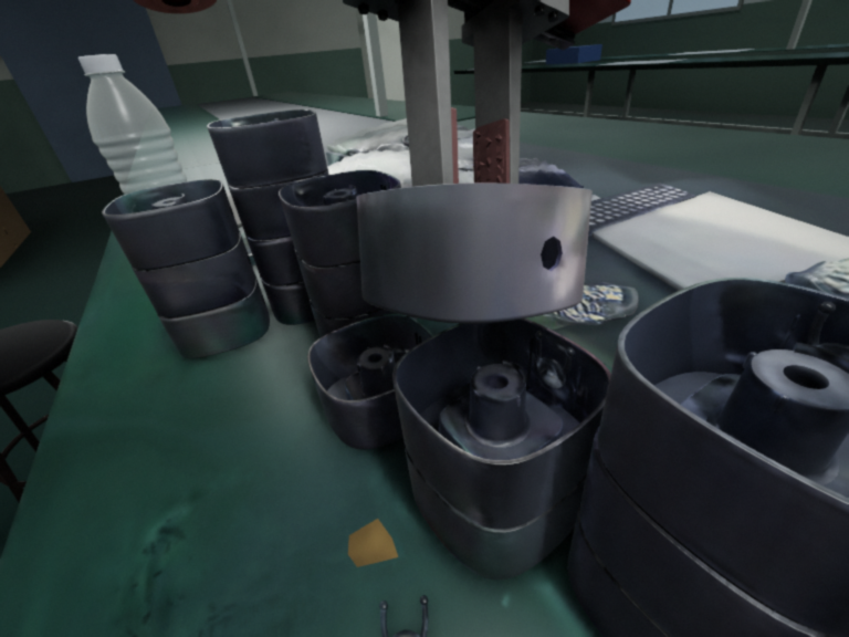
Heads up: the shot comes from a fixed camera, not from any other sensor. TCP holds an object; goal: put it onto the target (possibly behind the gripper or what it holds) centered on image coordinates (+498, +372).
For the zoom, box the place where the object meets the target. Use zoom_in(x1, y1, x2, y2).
zoom_in(190, 30, 650, 490)
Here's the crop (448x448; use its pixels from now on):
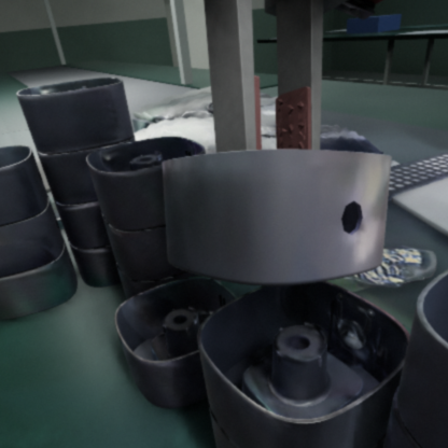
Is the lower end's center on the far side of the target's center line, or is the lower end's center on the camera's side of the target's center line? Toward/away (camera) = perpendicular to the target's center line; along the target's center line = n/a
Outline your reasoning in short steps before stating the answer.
Lower end at [270, 262], target at [300, 333]
Gap along the axis ≈ 28.3 mm
Pushed straight on, it lands at [272, 313]
Its miss has a component of 20.3 px away from the camera
Scale that way ≈ 1.4 px/mm
Offset = 20.3 / 1.4 = 14.5 mm
Answer: far side
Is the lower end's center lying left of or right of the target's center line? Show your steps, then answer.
Lower end at [270, 262], target at [300, 333]
Gap along the axis ≈ 28.3 mm
Pushed straight on, it lands at [272, 313]
Its miss has a component of 27.6 px left
Scale that way ≈ 2.2 px/mm
Offset = 27.6 / 2.2 = 12.5 mm
Answer: left
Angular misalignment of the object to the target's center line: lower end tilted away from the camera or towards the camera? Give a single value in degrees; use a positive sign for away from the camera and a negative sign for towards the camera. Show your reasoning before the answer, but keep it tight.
If it were straight, the object would be seen about 59° from end-on
It's seen about 80° from end-on
Its tail end leans 80 - 59 = 21° away from the camera, so its lower end points towards the camera
Answer: -21
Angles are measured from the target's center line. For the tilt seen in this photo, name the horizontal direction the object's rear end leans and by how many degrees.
Right, 2°
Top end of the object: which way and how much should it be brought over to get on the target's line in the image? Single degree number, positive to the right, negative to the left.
-2°
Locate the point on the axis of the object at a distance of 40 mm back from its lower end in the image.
[271, 167]
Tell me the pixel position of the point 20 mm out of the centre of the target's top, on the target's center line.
[300, 297]
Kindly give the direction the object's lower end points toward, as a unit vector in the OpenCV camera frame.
[0.01, 0.97, 0.23]
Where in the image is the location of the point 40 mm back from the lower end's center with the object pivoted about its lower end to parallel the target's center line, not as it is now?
[268, 172]
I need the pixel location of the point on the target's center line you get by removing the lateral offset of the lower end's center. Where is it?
[301, 280]
